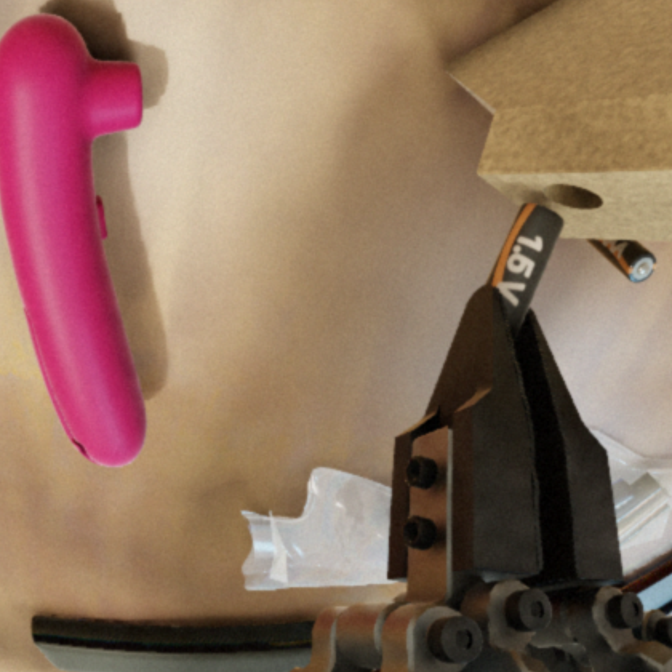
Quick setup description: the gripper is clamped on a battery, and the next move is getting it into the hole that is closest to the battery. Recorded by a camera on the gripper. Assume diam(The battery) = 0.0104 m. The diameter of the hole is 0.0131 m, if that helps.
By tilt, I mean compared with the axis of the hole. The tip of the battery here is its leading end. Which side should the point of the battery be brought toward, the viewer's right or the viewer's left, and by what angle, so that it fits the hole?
The viewer's left, 9°
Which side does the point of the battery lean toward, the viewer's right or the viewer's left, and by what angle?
The viewer's right, 9°
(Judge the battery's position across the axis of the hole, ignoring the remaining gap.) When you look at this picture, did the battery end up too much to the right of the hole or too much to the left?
left
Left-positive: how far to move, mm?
-5.3 mm
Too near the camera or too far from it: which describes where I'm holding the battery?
Too far from it.
